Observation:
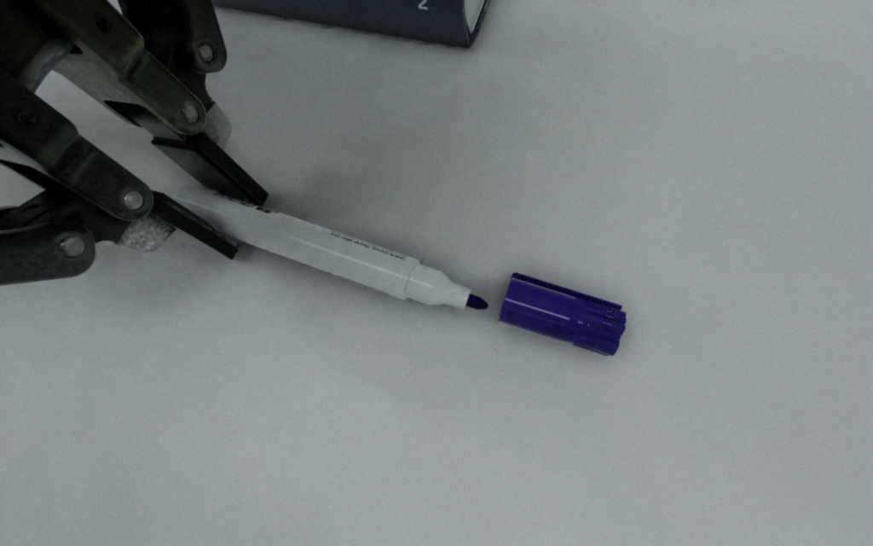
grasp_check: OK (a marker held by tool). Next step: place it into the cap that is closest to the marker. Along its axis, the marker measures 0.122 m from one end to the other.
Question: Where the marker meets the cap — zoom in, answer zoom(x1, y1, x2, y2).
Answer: zoom(400, 240, 520, 360)
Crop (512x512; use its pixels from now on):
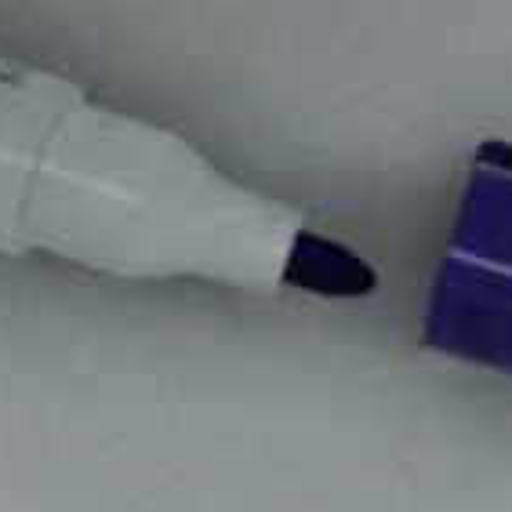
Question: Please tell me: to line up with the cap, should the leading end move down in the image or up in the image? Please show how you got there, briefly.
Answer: Leading end at [376, 285], cap at [447, 254]
Gap along the axis ≈ 4.7 mm
Pushed straight in, it lands at [432, 303]
Its miss has a component of 50.8 px down in the image
Scale that way ≈ 12.46 px/mm
Offset = 50.8 / 12.46 = 4.1 mm
Answer: up
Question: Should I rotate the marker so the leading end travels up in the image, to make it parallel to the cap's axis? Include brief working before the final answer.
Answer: Leading end at [376, 285]
30 mm back along its center line: [33, 165]
If it were straight, that would be at [36, 176]
The difference has a component of 10.2 px up in the image
At about 11.9 px/mm, that's 10.2 / 11.9 = 0.9 mm
Its rear end leans asin(0.9 / 30) = 2° that way, so its leading end points down in the image
Answer: yes
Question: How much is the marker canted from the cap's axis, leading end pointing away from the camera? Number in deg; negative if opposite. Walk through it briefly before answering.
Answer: Leading end at [376, 285]
30 mm back along its center line: [33, 165]
If it were straight, that would be at [36, 176]
The difference has a component of 7.6 px toward the camera
At about 3.06 px/mm, that's 7.6 / 3.06 = 2.5 mm
Its rear end leans asin(2.5 / 30) = 5° that way, so its leading end points away from the camera
Answer: 5
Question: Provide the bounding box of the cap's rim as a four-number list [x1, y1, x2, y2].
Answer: [422, 175, 471, 333]
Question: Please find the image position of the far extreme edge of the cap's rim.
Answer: [448, 256]
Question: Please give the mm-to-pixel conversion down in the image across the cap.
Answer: 12.5
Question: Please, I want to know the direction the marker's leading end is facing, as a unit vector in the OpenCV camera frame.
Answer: [0.94, 0.32, -0.12]
